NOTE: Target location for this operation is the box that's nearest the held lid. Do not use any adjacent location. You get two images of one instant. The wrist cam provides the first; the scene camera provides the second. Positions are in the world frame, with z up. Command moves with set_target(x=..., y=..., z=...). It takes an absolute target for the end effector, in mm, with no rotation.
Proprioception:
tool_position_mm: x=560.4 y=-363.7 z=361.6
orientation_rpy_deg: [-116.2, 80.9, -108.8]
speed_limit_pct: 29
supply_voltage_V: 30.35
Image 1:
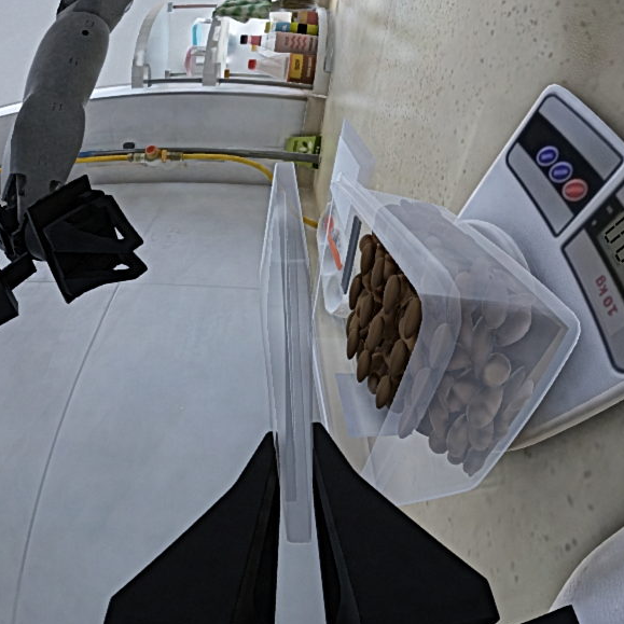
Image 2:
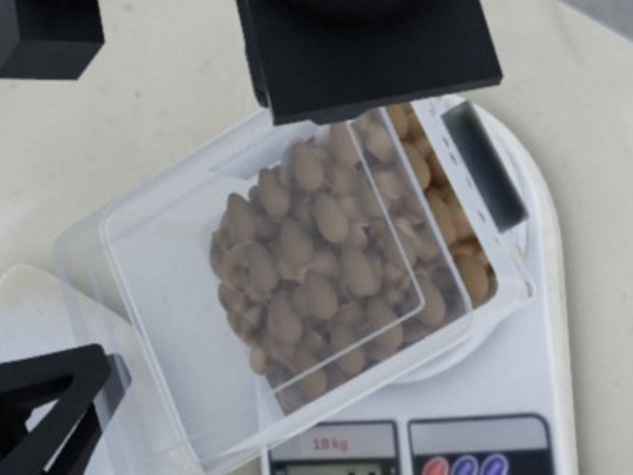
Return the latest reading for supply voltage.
30.35 V
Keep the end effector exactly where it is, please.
set_target(x=560.4, y=-363.7, z=361.6)
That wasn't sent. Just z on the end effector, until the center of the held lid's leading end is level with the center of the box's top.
set_target(x=560.4, y=-363.7, z=340.5)
